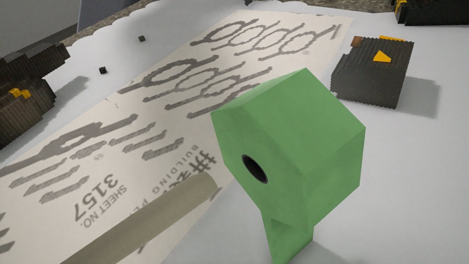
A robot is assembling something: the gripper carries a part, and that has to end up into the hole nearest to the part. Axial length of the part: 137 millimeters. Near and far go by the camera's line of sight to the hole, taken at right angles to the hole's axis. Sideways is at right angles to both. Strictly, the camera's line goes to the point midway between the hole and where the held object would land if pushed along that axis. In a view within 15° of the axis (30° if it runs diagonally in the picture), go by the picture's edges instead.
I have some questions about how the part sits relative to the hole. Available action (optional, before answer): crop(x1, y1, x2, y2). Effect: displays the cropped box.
crop(120, 54, 330, 264)
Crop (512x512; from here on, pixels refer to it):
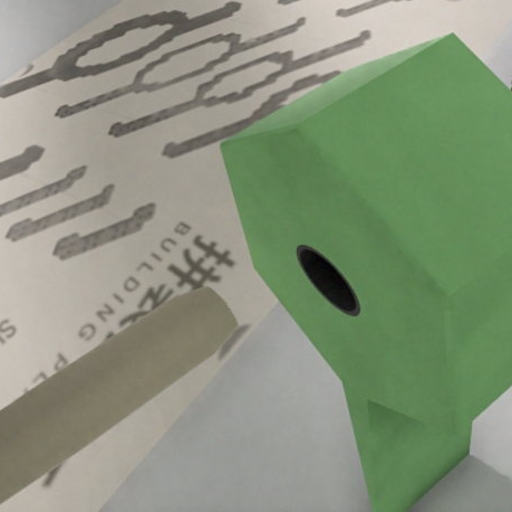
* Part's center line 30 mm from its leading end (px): [47, 425]
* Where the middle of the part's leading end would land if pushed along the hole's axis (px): [306, 248]
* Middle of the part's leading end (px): [226, 302]

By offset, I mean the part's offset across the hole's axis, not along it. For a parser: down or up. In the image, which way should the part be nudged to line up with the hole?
down
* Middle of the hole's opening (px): [327, 280]
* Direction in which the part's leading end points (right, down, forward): [0.78, -0.50, 0.38]
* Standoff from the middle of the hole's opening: 15.6 mm
